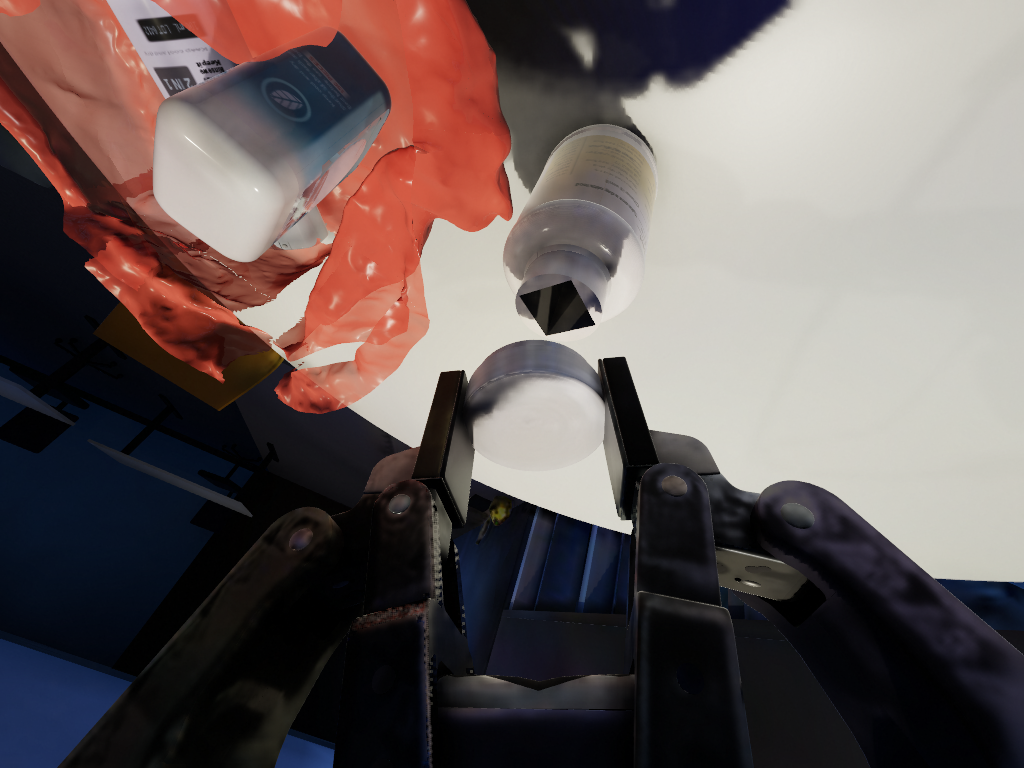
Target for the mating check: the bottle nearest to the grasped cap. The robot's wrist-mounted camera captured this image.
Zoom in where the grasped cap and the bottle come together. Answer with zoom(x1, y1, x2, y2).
zoom(380, 210, 650, 480)
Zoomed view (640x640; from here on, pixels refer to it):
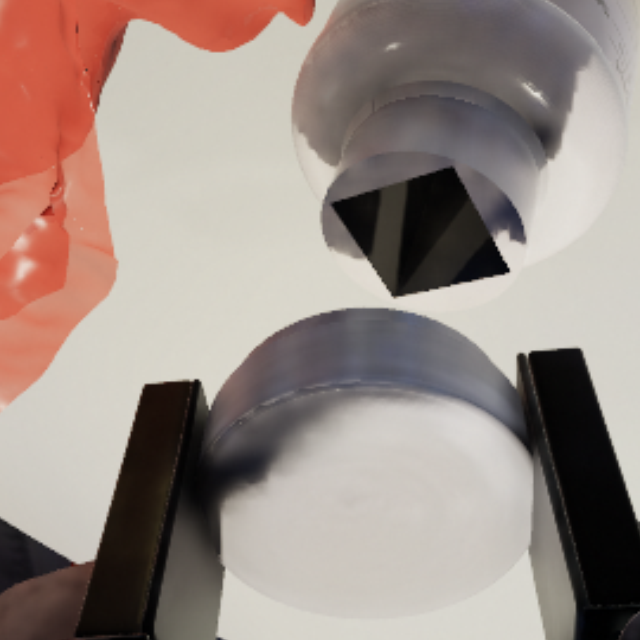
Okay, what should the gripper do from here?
Swing the grasped cap's rear end 12° left and 16° away from the camera, pivoting on its leading end. Shift the grasped cap 2.6 mm away from the camera. Then slide it straight on.
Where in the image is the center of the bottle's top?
[420, 238]
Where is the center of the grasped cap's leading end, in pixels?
[366, 425]
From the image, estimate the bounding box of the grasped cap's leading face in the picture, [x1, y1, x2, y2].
[223, 307, 510, 521]
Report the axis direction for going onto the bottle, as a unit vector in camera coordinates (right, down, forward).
[0.29, -0.78, 0.56]
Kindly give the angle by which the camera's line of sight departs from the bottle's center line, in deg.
44
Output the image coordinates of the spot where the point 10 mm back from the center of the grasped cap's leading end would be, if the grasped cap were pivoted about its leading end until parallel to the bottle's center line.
[344, 490]
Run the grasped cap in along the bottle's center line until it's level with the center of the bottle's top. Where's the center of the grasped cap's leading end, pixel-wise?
[430, 227]
